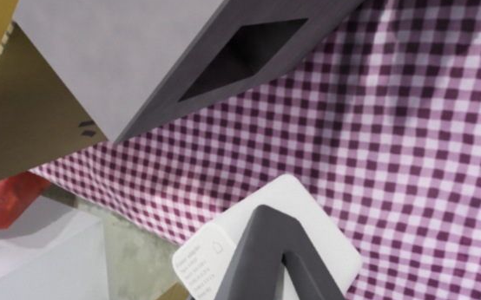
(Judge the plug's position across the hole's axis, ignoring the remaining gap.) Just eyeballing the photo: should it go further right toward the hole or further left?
It should go further right.
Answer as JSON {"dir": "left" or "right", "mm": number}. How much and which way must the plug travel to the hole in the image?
{"dir": "right", "mm": 33}
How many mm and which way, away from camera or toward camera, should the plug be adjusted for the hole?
16 mm toward the camera.
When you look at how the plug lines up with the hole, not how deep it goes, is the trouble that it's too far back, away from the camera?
Yes
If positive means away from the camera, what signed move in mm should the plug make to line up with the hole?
-16 mm
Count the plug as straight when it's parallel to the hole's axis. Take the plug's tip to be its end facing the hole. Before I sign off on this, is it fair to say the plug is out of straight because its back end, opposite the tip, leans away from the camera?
No
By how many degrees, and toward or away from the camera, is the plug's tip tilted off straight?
6.8 degrees, away from the camera.
